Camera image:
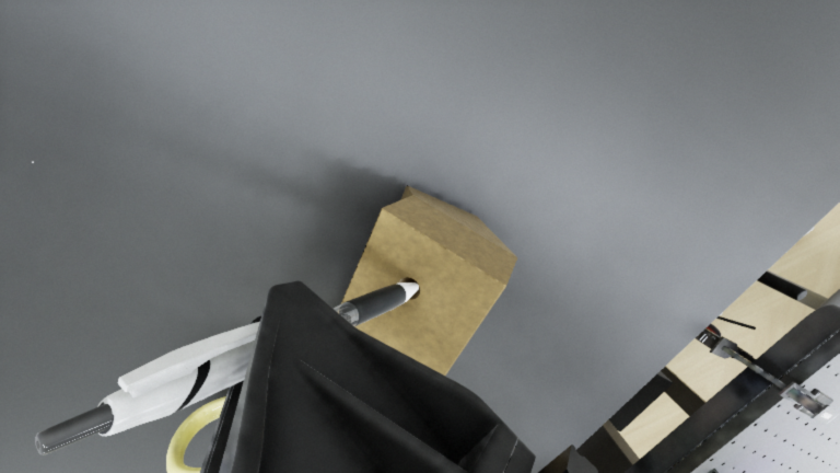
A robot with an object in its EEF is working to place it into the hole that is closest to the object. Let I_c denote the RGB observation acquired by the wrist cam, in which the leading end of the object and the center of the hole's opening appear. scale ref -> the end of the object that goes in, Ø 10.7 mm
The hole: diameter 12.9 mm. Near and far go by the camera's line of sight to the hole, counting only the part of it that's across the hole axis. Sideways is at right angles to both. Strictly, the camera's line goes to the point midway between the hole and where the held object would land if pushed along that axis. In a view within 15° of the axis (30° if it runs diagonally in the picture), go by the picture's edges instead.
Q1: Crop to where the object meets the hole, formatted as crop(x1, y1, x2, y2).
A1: crop(360, 230, 470, 340)
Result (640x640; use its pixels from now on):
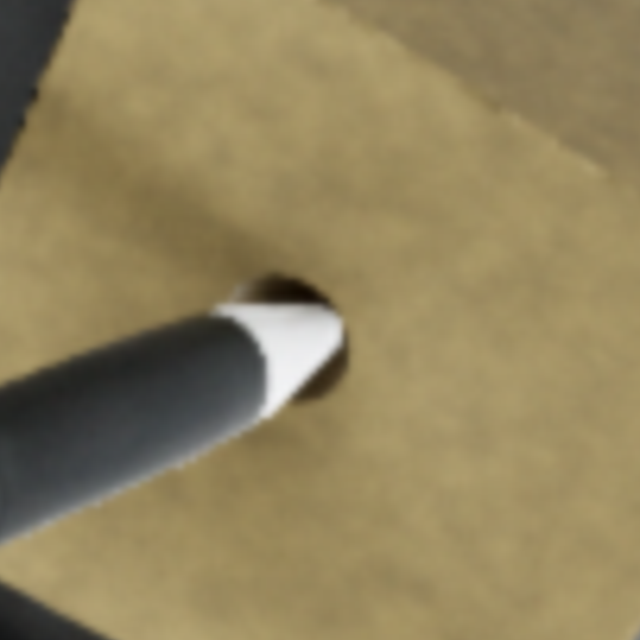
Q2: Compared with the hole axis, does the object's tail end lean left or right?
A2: left
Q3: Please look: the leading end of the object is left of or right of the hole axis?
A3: right
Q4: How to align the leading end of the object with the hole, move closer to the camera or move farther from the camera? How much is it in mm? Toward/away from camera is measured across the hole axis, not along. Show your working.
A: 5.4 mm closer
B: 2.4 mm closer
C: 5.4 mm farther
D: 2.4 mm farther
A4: Leading end at x=324, y=328, hole at x=285, y=339
Gap along the axis ≈ 2.2 mm
Pushed straight in, it lands at x=333, y=318
Its miss has a component of 48.7 px closer to the camera
Scale that way ≈ 9.01 px/mm
Offset = 48.7 / 9.01 = 5.4 mm
So: C
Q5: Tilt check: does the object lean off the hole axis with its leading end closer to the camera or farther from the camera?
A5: farther
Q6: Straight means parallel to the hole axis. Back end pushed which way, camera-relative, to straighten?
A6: Away from the camera.
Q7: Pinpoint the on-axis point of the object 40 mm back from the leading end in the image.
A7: x=60, y=438
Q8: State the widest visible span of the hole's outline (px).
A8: 139 px
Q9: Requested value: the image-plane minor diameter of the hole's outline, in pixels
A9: 114 px
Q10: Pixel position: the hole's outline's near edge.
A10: x=326, y=297
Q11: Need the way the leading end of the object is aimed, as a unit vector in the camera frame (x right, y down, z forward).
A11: [0.48, -0.08, 0.87]
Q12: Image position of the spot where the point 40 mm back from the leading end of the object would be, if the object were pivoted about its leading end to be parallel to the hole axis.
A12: x=114, y=544
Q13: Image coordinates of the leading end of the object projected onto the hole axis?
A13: x=275, y=348
